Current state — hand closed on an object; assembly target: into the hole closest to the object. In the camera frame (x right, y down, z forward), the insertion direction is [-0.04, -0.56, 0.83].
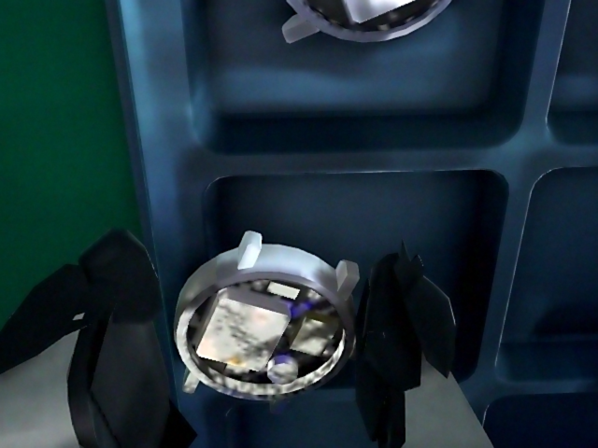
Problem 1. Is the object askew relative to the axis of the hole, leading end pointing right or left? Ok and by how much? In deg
0 degrees
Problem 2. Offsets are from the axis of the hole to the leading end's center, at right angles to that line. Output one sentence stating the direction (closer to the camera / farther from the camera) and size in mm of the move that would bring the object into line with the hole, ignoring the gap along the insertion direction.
Move it 4.7 mm farther from the camera.
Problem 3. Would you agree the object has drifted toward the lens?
Yes
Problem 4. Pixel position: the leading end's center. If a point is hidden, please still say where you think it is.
(266, 308)
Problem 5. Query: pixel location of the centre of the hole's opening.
(351, 291)
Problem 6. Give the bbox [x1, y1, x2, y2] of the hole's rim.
[200, 169, 511, 391]
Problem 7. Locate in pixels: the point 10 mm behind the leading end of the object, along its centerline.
(266, 342)
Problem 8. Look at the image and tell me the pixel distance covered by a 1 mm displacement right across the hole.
4.4
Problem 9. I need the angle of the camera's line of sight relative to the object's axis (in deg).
42 degrees
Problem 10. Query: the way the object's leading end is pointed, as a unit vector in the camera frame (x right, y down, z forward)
[-0.04, -0.57, 0.82]
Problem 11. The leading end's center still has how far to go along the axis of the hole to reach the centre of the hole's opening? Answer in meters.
0.0089 m
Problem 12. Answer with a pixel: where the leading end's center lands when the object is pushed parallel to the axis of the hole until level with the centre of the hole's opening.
(266, 282)
